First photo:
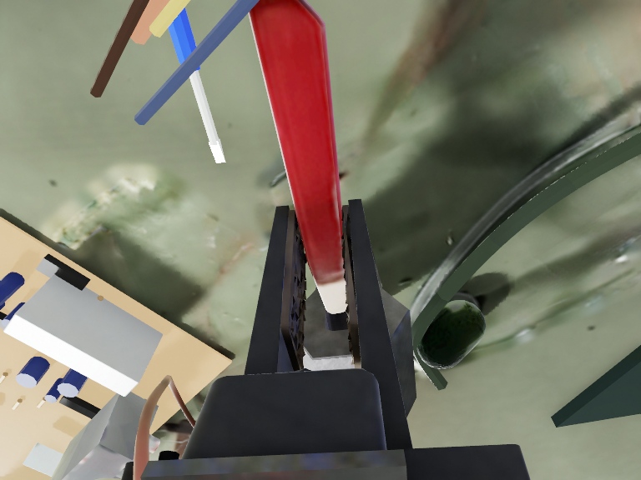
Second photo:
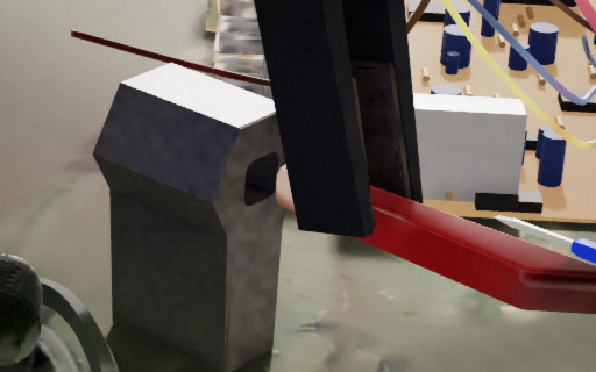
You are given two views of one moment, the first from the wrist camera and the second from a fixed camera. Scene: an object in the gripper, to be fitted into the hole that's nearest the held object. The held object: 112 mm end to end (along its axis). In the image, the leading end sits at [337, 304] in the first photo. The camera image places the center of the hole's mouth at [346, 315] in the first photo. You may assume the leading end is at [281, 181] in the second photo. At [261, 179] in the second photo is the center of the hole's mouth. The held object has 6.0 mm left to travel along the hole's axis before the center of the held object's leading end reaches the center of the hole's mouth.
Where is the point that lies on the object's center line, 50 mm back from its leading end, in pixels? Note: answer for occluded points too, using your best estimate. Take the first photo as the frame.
[314, 179]

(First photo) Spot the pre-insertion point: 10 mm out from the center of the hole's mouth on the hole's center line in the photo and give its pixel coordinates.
[342, 294]

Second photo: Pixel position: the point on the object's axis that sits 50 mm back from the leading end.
[417, 232]

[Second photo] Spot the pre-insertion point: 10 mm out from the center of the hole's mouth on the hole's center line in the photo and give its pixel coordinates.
[287, 189]

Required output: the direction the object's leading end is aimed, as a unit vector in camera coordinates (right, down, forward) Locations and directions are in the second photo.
[-0.79, -0.30, 0.54]

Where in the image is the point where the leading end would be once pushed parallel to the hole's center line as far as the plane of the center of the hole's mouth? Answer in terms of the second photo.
[266, 175]

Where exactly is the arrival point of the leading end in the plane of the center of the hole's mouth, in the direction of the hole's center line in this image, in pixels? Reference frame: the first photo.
[340, 317]

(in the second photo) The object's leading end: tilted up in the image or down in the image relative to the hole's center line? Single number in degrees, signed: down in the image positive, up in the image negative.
0.8

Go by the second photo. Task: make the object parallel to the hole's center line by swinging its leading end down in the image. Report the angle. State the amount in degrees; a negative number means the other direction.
-0.8

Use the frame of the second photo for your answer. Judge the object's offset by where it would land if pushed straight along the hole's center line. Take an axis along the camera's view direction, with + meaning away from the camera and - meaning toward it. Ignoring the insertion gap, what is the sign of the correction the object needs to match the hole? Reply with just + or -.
-

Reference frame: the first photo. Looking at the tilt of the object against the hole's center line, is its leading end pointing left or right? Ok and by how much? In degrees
right, 0.4°
